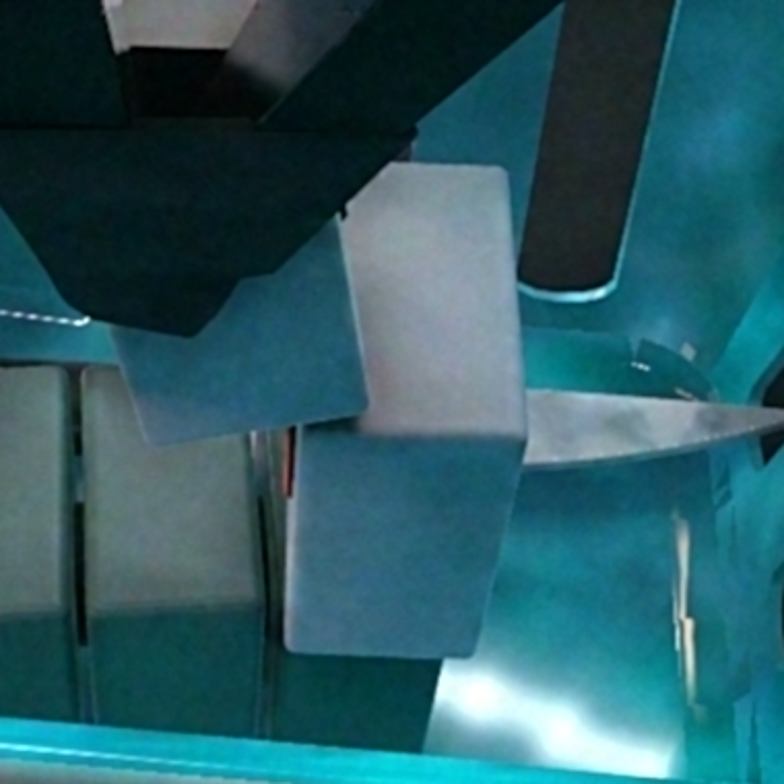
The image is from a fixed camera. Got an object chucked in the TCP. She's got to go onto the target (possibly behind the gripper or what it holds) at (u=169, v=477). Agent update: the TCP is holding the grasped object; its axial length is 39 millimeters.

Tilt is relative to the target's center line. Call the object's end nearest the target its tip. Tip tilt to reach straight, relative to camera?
2° away from the camera.

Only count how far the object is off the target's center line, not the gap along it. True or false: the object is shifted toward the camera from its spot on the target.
True

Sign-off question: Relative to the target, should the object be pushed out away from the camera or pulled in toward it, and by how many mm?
Out away from the camera, 6.7 mm

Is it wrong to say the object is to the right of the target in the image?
No

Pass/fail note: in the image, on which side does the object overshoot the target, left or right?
Right

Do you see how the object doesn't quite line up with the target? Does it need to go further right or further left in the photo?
It needs to go further left.

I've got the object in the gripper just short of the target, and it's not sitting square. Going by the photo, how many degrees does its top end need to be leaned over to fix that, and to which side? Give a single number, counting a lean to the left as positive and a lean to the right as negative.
-11°

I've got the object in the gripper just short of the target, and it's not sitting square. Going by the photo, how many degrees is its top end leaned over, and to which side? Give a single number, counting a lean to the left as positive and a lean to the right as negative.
11°
